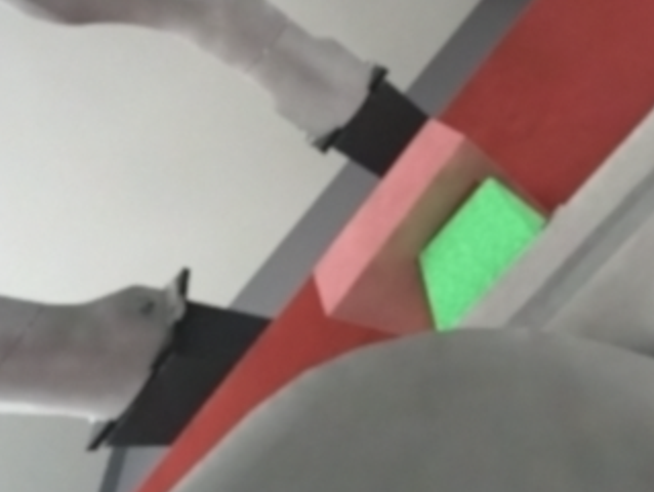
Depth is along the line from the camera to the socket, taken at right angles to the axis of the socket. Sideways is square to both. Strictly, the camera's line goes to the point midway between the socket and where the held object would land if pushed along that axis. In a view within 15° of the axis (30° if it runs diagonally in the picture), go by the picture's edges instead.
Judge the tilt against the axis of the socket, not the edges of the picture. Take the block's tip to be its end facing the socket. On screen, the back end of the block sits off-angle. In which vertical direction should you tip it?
Up
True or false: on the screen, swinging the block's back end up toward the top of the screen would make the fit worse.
False
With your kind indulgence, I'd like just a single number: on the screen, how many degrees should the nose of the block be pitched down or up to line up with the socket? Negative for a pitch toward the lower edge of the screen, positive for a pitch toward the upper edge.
-13°
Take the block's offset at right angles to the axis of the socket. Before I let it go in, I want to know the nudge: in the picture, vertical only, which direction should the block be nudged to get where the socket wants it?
Down
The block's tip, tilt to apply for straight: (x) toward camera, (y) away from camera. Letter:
x
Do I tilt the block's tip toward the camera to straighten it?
Yes.
